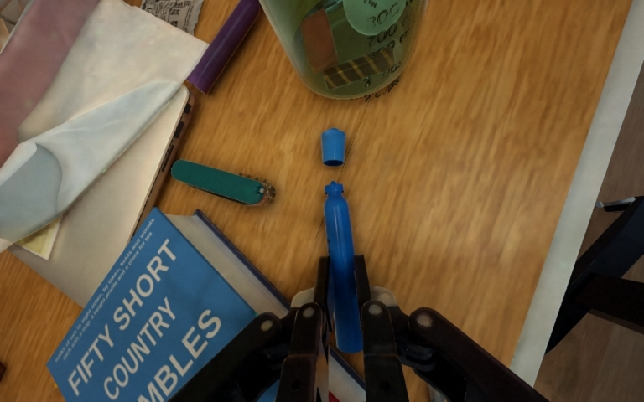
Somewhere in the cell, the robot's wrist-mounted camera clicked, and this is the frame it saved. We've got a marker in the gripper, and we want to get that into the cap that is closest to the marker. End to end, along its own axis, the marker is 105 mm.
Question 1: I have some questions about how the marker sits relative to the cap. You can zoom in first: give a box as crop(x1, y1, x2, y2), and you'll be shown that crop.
crop(260, 130, 380, 250)
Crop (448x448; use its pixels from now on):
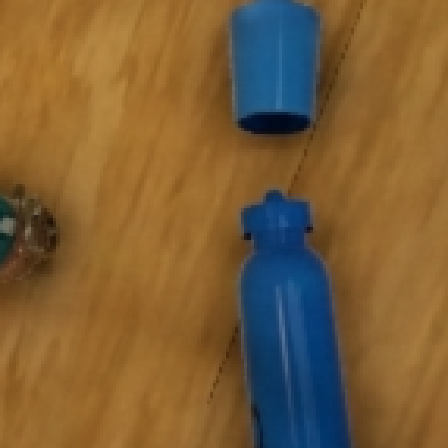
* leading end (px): [273, 189]
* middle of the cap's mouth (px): [274, 123]
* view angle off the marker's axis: 78.4°
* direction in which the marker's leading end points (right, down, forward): [-0.11, -0.99, 0.11]

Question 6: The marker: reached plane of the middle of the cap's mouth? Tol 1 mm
no
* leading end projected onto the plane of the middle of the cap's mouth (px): [273, 111]

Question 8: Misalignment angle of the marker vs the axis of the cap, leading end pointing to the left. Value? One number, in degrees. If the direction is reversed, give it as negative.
6.6

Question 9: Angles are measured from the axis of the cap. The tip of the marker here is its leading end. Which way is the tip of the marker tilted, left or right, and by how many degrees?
Left, 6.6 degrees

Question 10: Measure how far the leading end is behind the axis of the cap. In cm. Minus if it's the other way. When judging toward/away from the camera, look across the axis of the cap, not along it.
-0.8

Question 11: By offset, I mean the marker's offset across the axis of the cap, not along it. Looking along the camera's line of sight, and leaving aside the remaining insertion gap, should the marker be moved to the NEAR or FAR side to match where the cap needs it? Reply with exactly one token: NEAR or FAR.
FAR

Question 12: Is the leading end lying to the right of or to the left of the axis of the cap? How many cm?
0.0 cm
